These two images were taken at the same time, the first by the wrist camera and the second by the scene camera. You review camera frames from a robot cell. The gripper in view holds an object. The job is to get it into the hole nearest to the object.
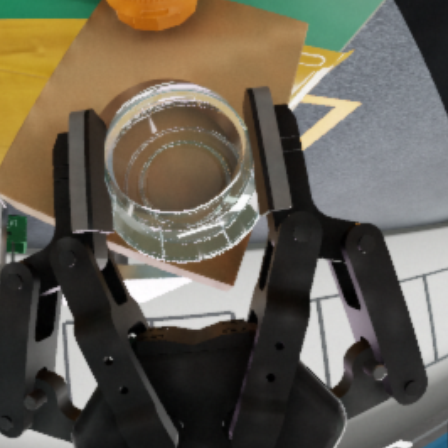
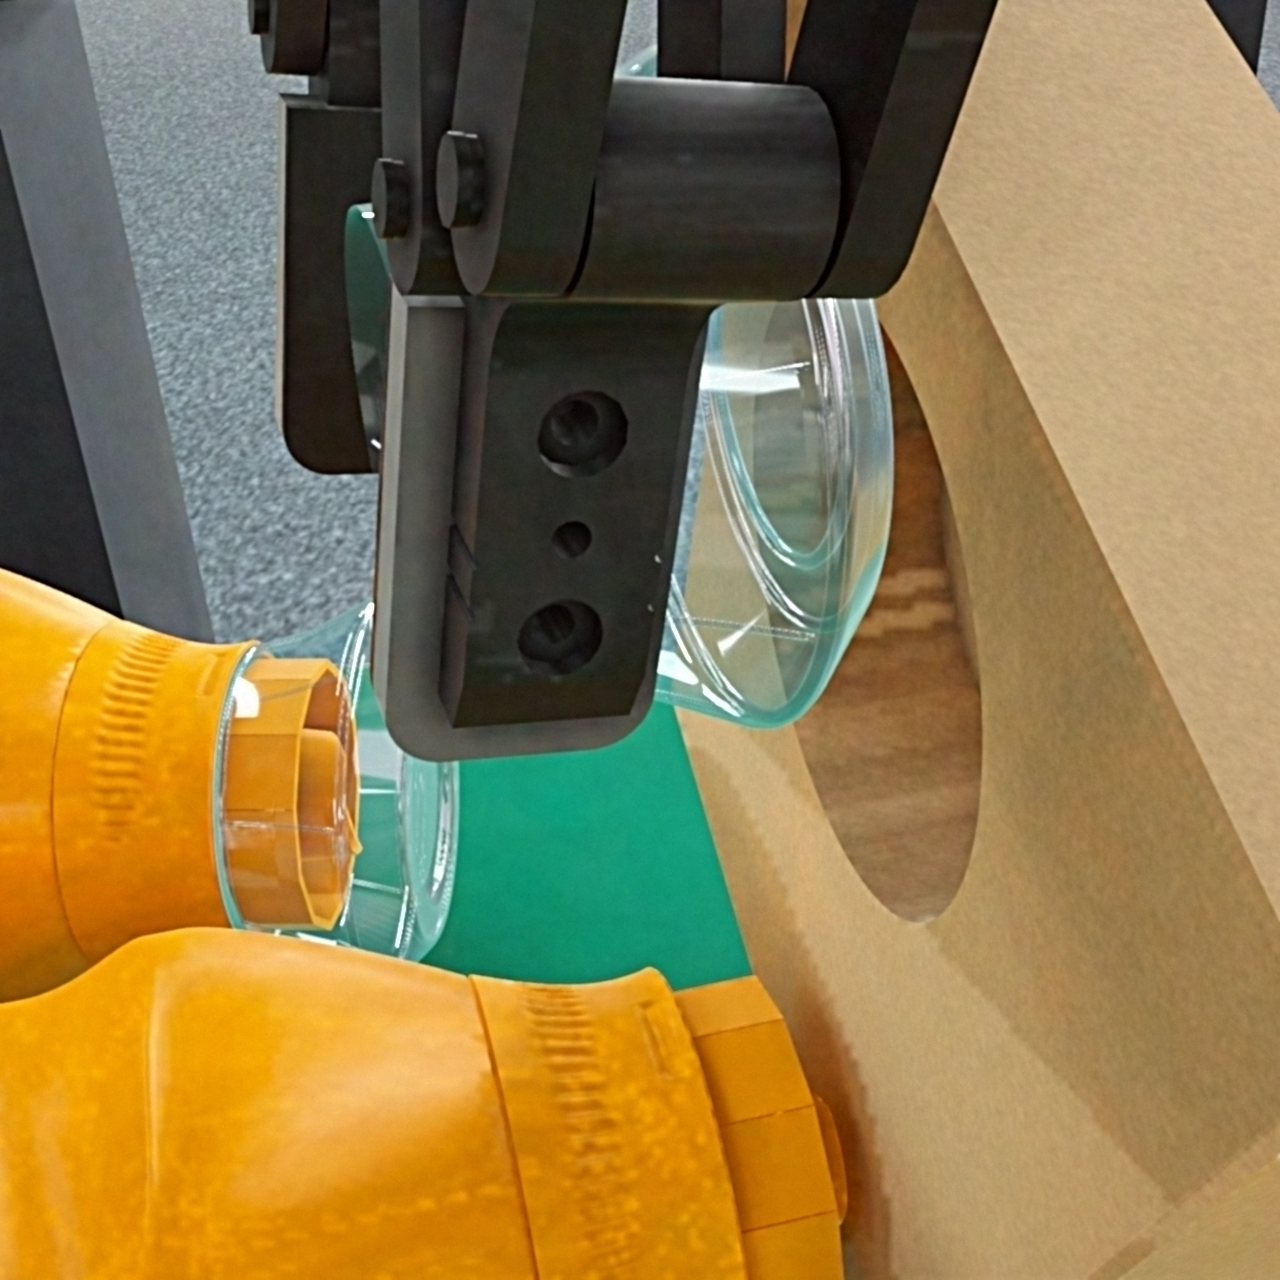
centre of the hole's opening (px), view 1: (164, 141)
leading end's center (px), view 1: (184, 183)
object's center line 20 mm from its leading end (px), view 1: (179, 164)
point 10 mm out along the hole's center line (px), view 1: (162, 130)
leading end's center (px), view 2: (787, 383)
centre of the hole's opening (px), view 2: (848, 599)
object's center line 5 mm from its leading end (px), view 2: (738, 391)
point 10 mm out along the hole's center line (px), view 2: (752, 616)
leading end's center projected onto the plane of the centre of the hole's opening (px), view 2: (827, 377)
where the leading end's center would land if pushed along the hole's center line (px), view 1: (185, 186)
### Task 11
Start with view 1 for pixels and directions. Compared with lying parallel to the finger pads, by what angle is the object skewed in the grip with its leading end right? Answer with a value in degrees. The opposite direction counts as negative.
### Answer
-1
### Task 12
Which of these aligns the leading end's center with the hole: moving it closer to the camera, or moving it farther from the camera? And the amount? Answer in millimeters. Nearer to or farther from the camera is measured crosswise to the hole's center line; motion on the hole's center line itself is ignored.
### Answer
21 mm farther
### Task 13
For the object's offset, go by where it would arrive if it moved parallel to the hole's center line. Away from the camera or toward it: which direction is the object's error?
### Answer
Toward the camera.
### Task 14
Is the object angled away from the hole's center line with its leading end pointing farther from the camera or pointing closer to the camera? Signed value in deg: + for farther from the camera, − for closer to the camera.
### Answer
1
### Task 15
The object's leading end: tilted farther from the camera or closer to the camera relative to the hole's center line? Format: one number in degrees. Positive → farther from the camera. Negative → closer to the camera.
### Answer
1
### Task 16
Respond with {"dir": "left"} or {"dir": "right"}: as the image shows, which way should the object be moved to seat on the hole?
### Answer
{"dir": "left"}
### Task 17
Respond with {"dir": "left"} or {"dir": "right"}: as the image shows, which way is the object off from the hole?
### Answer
{"dir": "right"}
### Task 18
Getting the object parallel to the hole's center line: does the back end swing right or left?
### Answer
right
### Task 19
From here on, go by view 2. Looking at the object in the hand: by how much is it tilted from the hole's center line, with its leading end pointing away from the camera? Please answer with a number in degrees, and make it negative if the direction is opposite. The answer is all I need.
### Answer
4
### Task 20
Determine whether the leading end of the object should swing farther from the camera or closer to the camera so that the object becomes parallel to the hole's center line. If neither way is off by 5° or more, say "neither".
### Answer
neither
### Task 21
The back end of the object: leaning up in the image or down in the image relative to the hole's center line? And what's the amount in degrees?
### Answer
1° down
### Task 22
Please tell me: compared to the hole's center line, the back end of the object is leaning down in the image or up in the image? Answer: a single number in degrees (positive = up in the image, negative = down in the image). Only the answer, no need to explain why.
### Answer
-1
